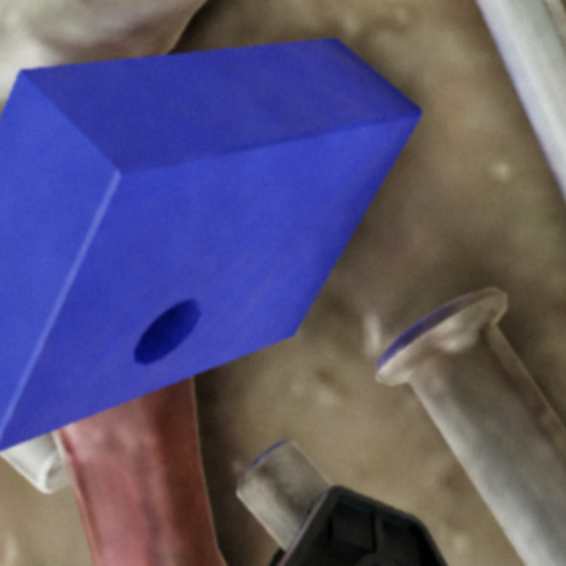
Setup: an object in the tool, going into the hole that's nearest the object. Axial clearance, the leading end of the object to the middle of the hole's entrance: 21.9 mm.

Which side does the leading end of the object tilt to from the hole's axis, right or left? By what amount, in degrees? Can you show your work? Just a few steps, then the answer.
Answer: Leading end at (262,464)
10 mm back along its center line: (313,522)
If it were straight, that would be at (313,520)
The difference has a component of 1.9 px left
At about 8.0 px/mm, that's 1.9 / 8.0 = 0.2 mm
Its rear end leans asin(0.2 / 10) = 1° that way, so its leading end points right
So: 1 deg right
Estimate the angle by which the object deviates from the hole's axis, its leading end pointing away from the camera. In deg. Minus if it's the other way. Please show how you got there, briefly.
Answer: If it were straight, the object would be seen about 73° from end-on
It's seen about 76° from end-on
Its rear end leans 76 - 73 = 3° farther from the camera, so its leading end points closer to the camera
So: -3
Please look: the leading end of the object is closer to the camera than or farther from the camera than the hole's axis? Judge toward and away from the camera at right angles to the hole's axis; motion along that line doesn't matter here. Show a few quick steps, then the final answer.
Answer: Leading end at (262,464), hole at (168,332)
Gap along the axis ≈ 21.9 mm
Pushed straight in, it lands at (158,351)
Its miss has a component of 7.3 px farther from the camera
Scale that way ≈ 2.91 px/mm
Offset = 7.3 / 2.91 = 2.5 mm
So: Farther
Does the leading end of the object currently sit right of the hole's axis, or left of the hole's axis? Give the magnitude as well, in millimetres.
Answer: 2.8 mm left
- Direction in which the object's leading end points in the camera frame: [-0.66, -0.64, 0.39]
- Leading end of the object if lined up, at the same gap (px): (274,445)
